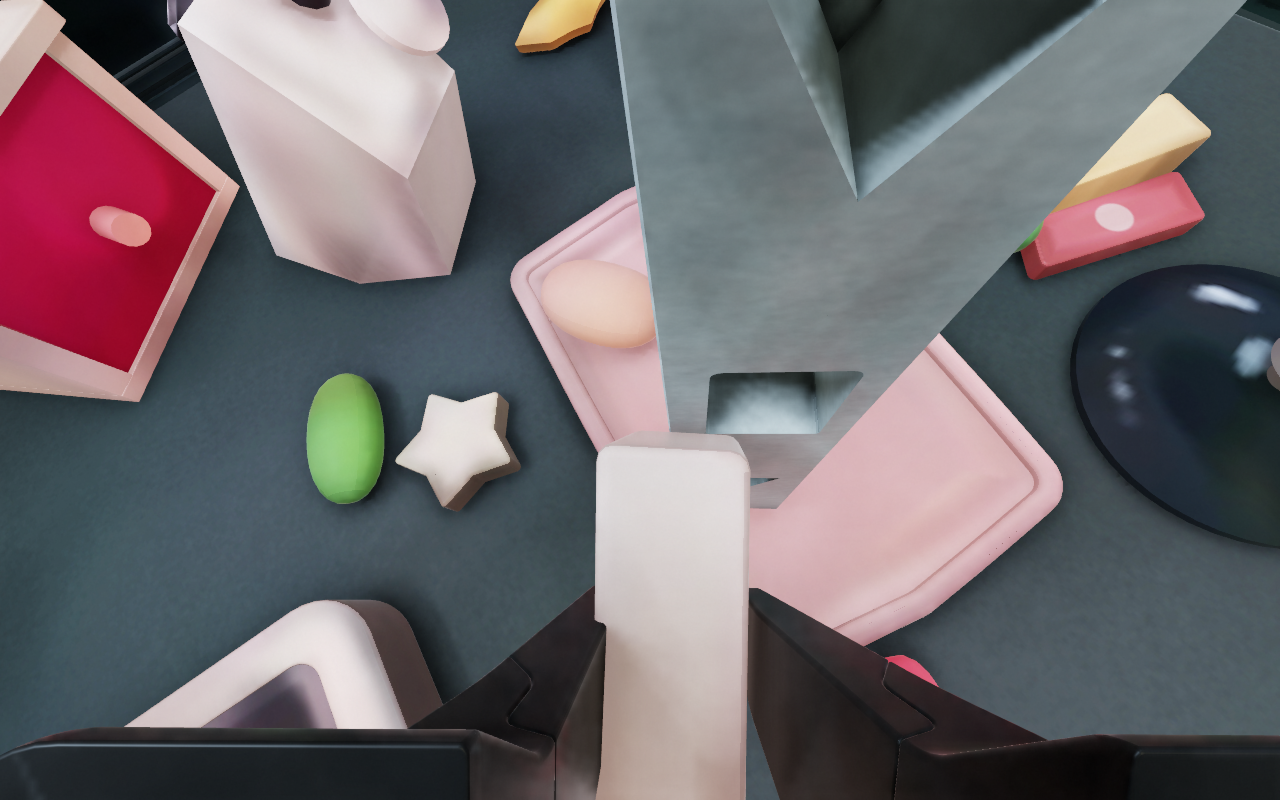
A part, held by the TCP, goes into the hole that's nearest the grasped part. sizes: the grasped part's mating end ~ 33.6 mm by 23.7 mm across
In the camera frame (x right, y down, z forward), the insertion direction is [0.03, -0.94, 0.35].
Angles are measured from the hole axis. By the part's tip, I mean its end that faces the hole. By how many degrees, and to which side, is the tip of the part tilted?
2.8° to the right
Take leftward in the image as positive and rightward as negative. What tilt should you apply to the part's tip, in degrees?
2.8°
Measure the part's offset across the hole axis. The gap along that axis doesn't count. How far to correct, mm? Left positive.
-17.4 mm
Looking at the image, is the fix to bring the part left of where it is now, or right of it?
The fix is to bring it right.
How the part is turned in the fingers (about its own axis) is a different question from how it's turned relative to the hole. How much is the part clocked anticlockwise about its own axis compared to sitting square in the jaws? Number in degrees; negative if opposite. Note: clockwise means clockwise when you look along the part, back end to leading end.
9.9
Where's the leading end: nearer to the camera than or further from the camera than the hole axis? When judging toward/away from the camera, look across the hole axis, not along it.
nearer
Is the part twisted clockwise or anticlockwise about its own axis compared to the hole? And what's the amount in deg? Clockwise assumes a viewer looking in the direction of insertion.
anticlockwise, 2.1°
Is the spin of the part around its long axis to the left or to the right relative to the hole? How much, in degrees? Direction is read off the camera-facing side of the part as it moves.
left, 2.1°
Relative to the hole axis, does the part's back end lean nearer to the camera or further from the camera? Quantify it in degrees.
further, 21.5°
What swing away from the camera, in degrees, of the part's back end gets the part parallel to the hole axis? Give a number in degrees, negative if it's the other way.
-21.5
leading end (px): (678, 437)
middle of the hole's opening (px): (772, 407)
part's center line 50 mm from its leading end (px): (671, 712)
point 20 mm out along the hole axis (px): (778, 513)
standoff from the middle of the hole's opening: 7.8 mm
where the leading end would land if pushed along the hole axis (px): (678, 396)
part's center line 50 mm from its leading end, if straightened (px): (674, 766)
